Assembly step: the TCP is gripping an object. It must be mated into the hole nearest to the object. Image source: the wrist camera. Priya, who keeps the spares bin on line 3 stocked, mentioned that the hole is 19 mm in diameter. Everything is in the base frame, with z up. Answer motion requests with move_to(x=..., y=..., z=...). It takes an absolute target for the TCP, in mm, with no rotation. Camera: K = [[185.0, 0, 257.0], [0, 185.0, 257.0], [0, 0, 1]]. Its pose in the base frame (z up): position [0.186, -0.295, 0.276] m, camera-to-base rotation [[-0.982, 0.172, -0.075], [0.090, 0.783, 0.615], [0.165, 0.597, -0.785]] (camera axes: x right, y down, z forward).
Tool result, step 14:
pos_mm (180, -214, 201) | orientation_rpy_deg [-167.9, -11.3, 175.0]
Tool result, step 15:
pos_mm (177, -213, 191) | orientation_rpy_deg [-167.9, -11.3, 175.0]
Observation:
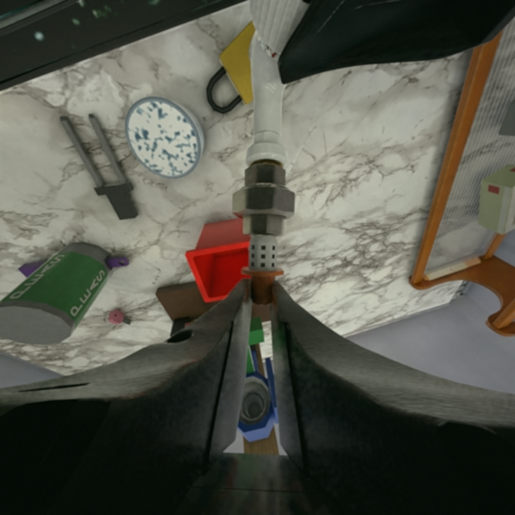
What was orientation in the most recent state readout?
[-167.9, -11.3, 175.0]
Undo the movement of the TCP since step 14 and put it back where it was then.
move_to(x=180, y=-214, z=201)
